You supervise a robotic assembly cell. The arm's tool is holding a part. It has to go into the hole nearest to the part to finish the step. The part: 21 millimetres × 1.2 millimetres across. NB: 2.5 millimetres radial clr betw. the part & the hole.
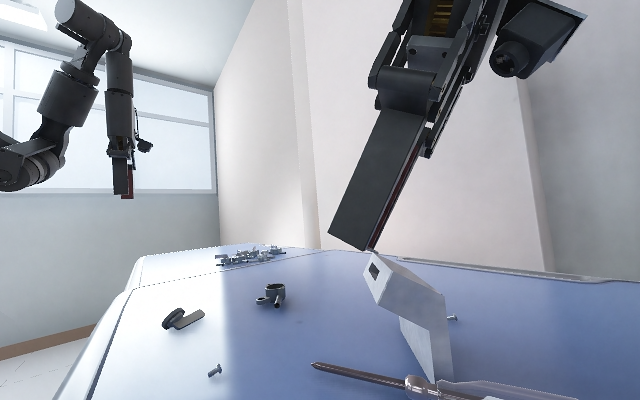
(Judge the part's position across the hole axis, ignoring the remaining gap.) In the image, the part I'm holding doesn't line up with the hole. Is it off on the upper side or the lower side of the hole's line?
upper

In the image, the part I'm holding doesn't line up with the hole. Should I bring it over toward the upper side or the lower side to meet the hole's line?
lower

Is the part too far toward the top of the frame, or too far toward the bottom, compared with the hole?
Too far toward the top
